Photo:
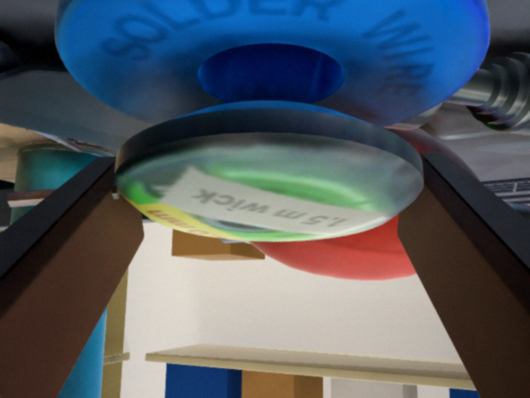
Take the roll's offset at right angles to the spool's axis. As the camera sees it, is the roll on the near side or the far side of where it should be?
the far side

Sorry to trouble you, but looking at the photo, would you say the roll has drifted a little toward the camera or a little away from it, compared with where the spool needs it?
away

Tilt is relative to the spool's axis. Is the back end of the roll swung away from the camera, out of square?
No
